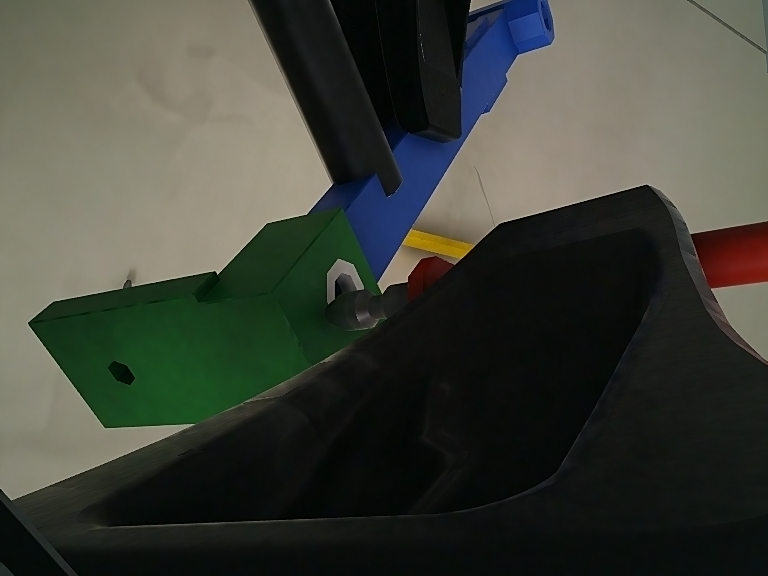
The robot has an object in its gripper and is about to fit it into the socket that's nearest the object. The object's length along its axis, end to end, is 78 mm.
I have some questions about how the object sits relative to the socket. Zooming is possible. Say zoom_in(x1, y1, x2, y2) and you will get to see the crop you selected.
zoom_in(250, 220, 470, 440)
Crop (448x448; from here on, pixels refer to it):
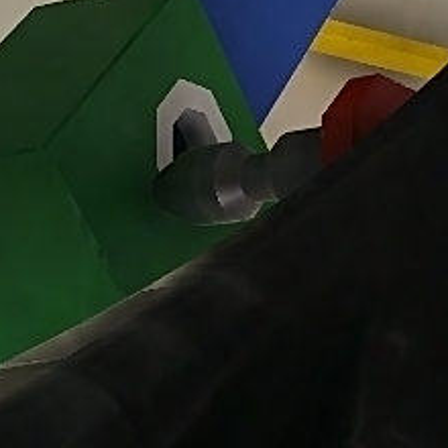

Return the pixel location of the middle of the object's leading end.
(163,191)

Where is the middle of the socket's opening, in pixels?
(194,149)

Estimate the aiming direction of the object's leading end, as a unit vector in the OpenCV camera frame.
[-0.80, 0.13, 0.59]

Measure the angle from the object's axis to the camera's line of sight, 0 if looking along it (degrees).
49 degrees

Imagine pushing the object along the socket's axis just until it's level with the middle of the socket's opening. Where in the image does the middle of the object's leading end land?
(150,193)

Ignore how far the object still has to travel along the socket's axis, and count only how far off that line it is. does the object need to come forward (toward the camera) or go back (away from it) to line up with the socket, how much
back, 7.0 mm

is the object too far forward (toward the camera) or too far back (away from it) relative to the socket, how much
too far forward, 7.0 mm

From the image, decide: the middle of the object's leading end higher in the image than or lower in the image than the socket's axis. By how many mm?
Lower, 3.0 mm

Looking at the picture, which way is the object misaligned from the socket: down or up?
Down

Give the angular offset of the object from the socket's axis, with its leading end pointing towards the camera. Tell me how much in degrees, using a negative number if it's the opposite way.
-6

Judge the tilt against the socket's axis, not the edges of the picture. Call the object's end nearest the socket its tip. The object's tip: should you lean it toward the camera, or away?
toward

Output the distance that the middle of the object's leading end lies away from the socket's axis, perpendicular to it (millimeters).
7.6 mm
